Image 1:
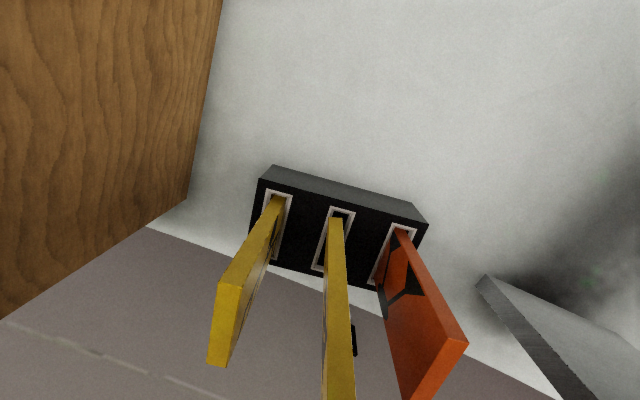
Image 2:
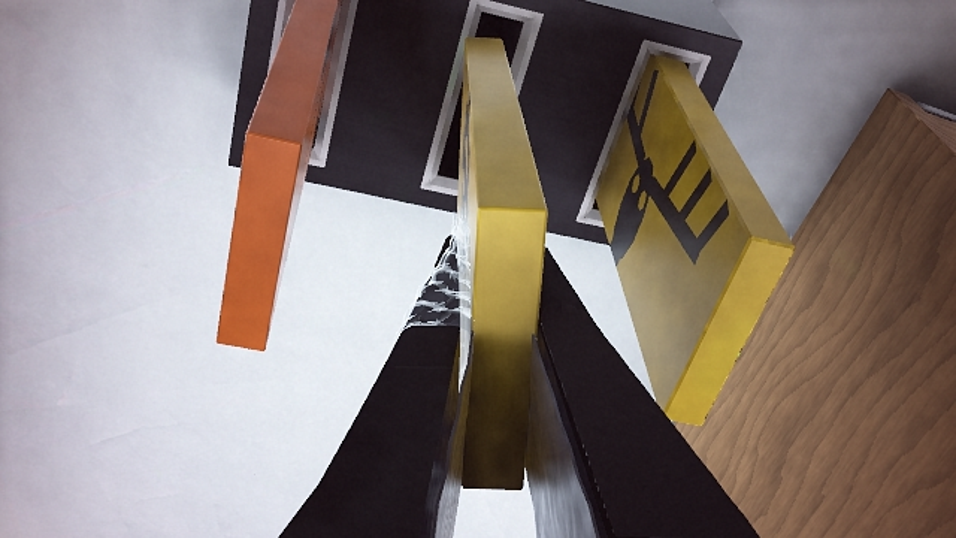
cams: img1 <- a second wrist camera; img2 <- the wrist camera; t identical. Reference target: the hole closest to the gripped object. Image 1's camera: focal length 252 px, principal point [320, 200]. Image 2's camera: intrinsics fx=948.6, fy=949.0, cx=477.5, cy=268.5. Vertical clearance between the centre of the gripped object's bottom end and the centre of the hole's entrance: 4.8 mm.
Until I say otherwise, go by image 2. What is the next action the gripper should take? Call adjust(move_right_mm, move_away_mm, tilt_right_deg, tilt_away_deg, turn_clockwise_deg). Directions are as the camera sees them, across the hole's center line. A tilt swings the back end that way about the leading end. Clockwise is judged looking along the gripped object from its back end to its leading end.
adjust(0.4, -2.1, 0, 10, 11)

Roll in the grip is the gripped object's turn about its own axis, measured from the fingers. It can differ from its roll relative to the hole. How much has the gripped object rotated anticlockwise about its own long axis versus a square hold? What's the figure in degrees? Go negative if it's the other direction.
-1

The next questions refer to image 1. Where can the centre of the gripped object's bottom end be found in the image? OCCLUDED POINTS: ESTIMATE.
[332, 243]

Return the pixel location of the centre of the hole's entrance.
[332, 242]

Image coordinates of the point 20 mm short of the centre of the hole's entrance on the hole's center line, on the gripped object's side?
[331, 263]

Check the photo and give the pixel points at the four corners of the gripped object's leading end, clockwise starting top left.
[328, 216], [342, 217], [336, 267], [323, 266]

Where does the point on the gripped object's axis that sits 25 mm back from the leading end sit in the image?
[333, 280]

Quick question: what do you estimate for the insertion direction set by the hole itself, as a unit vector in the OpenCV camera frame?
[0.05, -0.36, 0.93]

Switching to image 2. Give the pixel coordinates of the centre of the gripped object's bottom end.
[479, 126]

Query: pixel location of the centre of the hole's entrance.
[478, 105]

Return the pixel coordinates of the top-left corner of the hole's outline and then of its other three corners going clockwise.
[477, 7], [531, 20], [480, 192], [431, 182]

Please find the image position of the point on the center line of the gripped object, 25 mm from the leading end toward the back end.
[482, 165]

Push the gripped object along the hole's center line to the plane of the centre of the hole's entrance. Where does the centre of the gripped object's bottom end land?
[477, 115]

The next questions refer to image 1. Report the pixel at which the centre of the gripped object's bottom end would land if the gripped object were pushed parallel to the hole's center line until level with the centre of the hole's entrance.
[332, 238]
